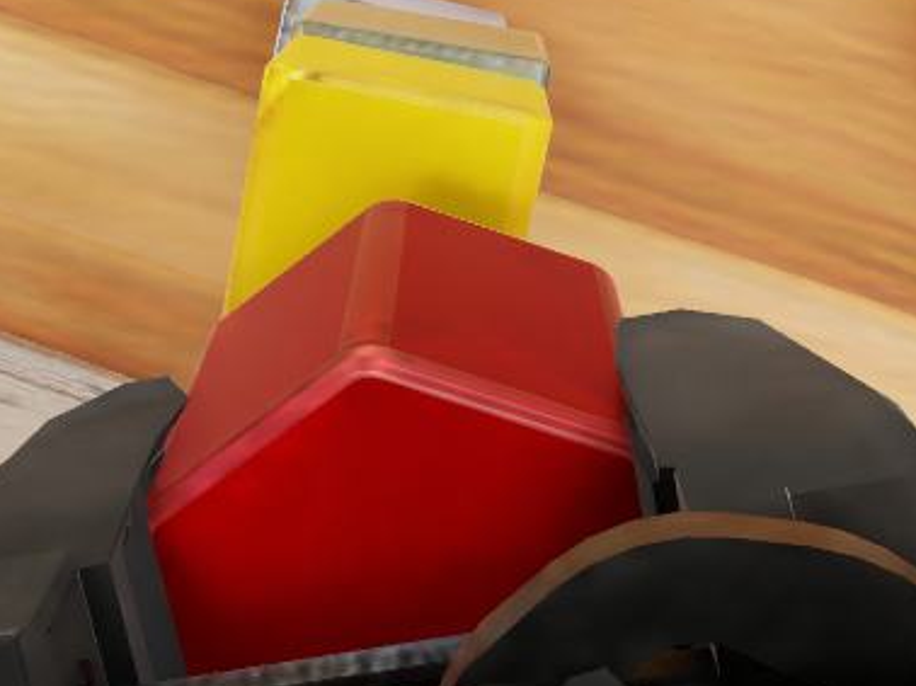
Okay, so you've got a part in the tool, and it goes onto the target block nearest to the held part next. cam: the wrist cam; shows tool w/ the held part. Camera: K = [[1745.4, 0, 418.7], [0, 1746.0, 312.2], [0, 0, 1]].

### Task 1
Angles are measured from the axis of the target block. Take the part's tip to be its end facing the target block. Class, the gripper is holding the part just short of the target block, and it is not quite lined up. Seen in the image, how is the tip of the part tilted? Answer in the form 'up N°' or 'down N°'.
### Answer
up 3°

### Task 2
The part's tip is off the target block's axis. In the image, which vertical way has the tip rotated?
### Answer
Up

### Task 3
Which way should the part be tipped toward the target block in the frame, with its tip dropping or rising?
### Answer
dropping

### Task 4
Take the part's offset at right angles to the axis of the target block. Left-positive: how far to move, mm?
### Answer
5 mm

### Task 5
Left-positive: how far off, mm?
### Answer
-5 mm

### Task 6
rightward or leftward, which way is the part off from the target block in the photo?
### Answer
rightward

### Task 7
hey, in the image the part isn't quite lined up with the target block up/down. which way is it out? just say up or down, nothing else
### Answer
down
